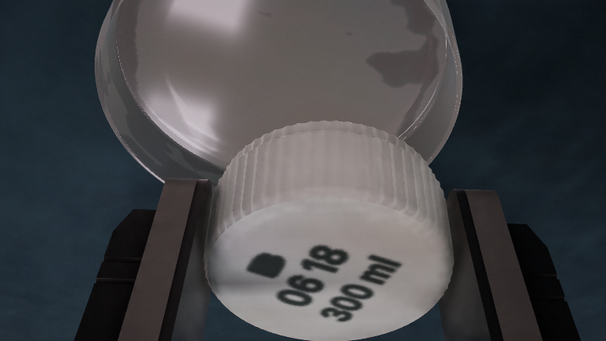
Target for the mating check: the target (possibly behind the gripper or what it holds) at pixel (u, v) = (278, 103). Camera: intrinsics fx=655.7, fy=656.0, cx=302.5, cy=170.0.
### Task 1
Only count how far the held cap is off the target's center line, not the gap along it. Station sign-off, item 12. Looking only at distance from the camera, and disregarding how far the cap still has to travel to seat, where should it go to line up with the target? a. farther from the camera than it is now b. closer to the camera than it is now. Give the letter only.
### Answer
b

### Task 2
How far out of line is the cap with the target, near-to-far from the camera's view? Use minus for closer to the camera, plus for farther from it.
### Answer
+18.0 mm

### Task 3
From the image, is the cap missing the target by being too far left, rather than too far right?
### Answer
No

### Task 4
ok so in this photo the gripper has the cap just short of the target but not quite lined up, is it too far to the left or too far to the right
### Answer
too far to the right

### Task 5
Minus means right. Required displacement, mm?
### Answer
9.4 mm
